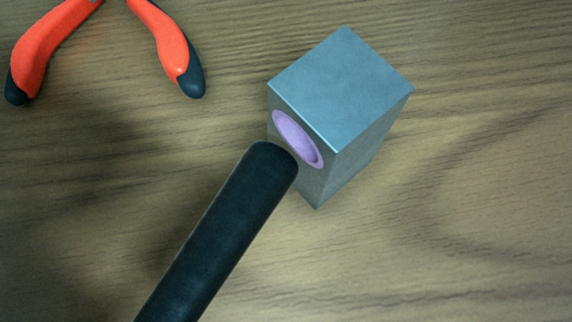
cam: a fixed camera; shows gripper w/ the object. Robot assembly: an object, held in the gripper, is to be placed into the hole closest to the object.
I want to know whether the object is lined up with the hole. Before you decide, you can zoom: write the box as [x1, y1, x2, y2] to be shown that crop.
[90, 10, 380, 300]
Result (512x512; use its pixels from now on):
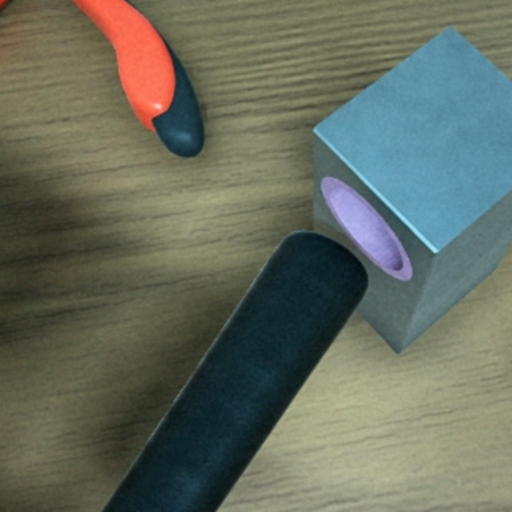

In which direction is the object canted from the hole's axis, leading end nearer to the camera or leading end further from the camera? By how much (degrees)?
further, 11°

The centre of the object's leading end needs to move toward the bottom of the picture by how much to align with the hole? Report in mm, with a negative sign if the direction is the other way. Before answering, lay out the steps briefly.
Leading end at x=334, y=252, hole at x=365, y=229
Gap along the axis ≈ 7.7 mm
Pushed straight in, it lands at x=363, y=228
Its miss has a component of 1.8 px toward the top of the picture
Scale that way ≈ 5.08 px/mm
Offset = 1.8 / 5.08 = 0.4 mm
=> +0.4

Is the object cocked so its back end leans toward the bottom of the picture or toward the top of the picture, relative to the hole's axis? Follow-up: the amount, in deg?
down, 15°

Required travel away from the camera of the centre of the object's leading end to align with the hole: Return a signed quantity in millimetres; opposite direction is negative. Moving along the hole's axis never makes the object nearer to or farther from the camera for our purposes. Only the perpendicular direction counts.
-0.7

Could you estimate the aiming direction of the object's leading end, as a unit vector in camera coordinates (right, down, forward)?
[0.50, -0.75, 0.42]

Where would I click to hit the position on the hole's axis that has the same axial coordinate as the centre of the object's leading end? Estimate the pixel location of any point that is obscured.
x=335, y=253

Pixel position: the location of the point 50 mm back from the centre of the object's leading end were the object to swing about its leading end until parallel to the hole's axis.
x=123, y=422
